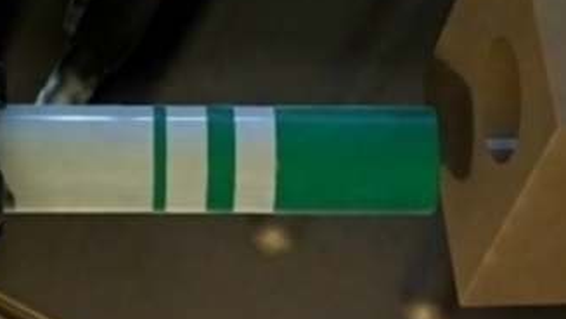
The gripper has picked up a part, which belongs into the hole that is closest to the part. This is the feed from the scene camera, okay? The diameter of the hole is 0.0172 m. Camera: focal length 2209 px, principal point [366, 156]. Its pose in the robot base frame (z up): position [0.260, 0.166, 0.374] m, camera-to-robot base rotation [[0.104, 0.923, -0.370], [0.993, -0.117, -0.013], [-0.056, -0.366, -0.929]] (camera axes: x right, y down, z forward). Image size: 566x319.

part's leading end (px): [432, 160]
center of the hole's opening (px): [500, 100]
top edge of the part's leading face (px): [433, 106]
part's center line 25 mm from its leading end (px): [248, 159]
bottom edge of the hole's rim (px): [501, 165]
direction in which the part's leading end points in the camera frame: [0.99, 0.01, 0.11]
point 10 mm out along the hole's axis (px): [429, 100]
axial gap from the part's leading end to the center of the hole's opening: 8 mm
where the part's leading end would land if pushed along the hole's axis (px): [487, 159]
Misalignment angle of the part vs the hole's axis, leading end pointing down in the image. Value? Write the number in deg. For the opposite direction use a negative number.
+1
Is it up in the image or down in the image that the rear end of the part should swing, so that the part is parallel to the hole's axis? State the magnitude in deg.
1° down
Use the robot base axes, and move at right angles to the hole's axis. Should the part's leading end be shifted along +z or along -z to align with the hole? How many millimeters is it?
8 mm +z
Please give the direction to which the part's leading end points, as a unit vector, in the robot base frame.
[0.07, 0.98, -0.16]
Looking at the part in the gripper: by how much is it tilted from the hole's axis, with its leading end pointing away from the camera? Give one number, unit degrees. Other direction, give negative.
-8
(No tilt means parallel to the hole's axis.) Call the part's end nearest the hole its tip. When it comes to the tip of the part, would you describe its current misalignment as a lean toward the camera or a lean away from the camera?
Toward
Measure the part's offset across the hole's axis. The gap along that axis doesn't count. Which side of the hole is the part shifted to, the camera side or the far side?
The far side, 6 mm.
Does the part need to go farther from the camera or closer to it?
Closer to the camera, by 6 mm.
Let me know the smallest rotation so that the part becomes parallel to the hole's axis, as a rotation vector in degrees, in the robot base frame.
[-7, 1, 4]
